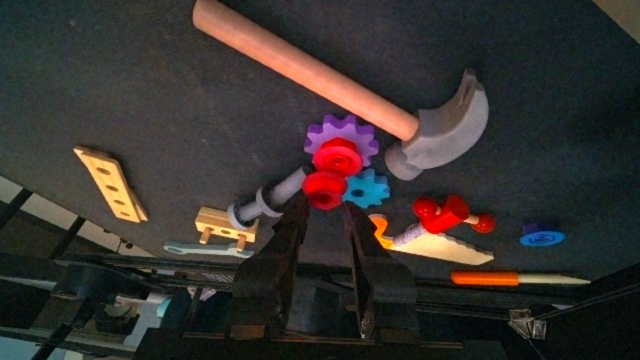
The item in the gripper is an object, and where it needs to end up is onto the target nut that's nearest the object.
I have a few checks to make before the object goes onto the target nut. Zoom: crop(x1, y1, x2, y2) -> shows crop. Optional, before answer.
crop(270, 120, 390, 240)
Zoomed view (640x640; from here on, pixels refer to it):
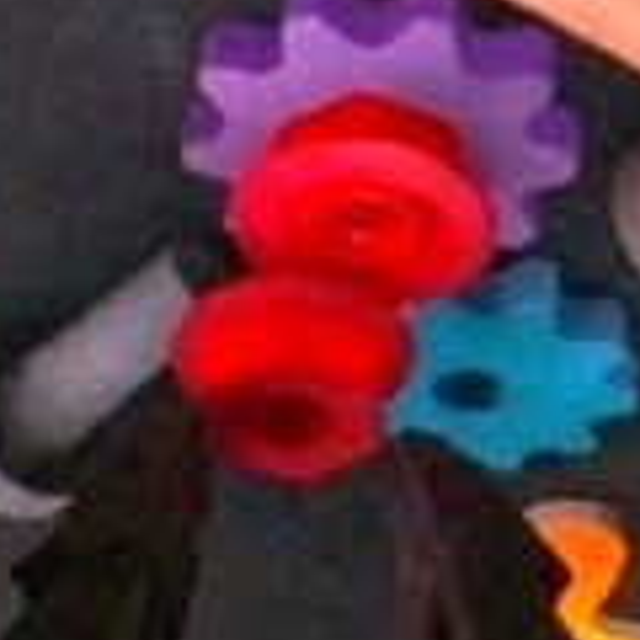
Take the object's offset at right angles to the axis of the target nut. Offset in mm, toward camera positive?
-22.4 mm
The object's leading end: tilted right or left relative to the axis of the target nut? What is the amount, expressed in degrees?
6° left
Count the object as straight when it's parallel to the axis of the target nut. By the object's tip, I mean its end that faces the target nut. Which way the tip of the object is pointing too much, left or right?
It points too much to the left.
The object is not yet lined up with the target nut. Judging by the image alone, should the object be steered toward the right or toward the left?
Toward the right
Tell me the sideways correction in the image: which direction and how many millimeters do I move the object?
Right, 7.3 mm
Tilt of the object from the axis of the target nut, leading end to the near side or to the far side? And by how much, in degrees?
6° to the far side
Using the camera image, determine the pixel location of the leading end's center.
(293, 351)
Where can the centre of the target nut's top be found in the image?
(362, 234)
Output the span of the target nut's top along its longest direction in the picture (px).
269
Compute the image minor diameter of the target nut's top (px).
168
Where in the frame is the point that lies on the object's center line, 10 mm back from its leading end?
(292, 408)
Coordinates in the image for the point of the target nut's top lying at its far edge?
(350, 311)
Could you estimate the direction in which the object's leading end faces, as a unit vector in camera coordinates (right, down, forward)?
[0.02, -0.76, 0.65]
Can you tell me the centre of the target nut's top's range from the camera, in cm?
18.0 cm
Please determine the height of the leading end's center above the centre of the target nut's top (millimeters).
4.5
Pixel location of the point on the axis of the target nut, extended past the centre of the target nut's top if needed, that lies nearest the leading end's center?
(359, 262)
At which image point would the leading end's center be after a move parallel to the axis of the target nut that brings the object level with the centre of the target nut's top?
(296, 325)
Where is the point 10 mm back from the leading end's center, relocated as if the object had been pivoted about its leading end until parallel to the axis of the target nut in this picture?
(284, 411)
